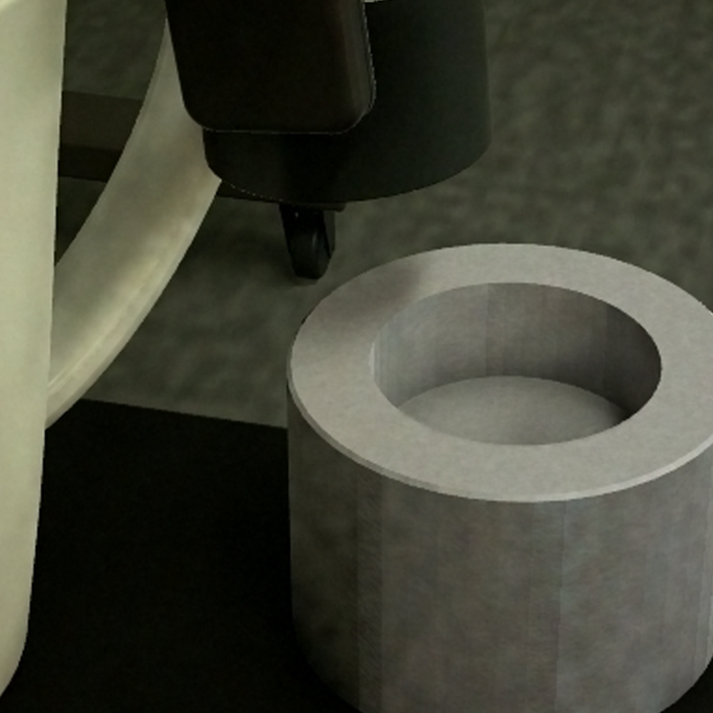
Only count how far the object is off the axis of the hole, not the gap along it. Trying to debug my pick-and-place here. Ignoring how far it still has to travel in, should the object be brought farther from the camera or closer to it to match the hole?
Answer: Closer
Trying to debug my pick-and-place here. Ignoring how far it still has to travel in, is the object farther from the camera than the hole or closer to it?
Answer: Farther
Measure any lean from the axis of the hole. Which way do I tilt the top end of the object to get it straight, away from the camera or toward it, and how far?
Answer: Toward the camera, 5 degrees
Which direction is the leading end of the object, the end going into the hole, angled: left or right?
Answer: right
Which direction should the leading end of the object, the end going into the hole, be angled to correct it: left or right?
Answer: left
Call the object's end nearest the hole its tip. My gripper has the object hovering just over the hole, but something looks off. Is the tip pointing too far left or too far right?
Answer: Too far right.
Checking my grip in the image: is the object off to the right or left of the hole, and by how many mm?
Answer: Left, 21.3 mm
